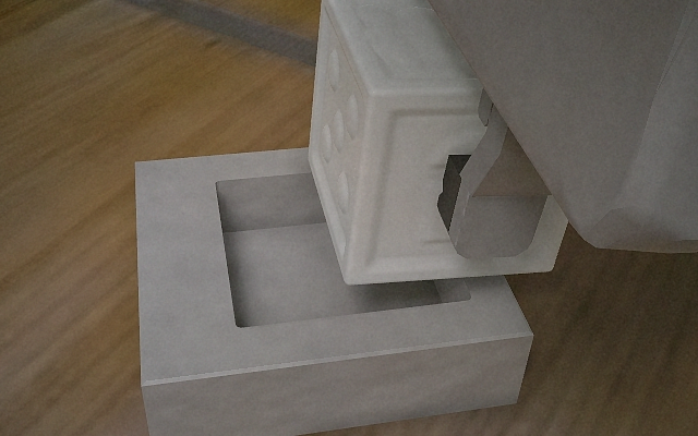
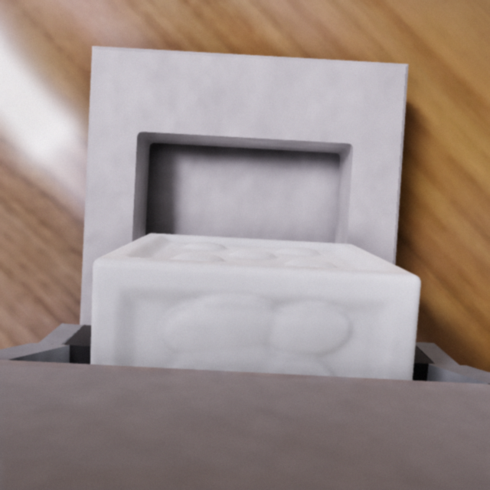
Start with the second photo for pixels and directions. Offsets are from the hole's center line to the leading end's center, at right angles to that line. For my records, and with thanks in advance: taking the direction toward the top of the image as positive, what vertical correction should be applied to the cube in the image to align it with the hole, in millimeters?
+24.6 mm

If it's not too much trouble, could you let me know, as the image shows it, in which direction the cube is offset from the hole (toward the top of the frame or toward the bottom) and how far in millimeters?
Toward the bottom of the frame, 24.6 mm

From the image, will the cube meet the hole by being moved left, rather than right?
Yes

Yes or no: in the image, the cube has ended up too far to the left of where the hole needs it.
No

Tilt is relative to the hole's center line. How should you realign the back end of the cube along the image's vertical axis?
Tilt it up

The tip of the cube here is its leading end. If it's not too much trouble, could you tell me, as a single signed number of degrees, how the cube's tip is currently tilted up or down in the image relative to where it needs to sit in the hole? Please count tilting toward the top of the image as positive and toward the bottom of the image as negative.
+4°
